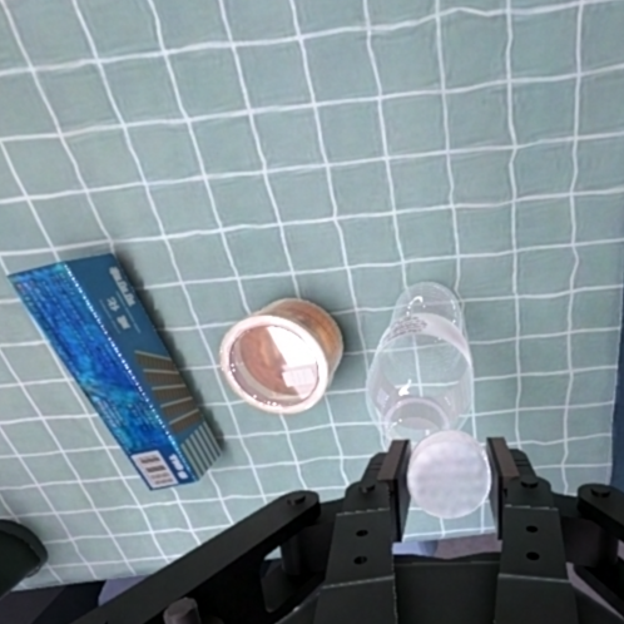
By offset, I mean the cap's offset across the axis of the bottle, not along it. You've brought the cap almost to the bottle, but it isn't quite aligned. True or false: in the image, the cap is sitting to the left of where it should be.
False
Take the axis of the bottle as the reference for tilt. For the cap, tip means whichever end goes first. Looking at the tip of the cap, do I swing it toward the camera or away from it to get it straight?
Toward
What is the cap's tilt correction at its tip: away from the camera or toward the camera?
The tip needs 13° toward the camera.
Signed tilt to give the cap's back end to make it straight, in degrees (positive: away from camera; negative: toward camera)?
+13°
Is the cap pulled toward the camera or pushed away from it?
pulled
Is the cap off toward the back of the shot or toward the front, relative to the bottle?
Toward the front
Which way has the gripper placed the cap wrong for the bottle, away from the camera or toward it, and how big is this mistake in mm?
Toward the camera, 4.6 mm.
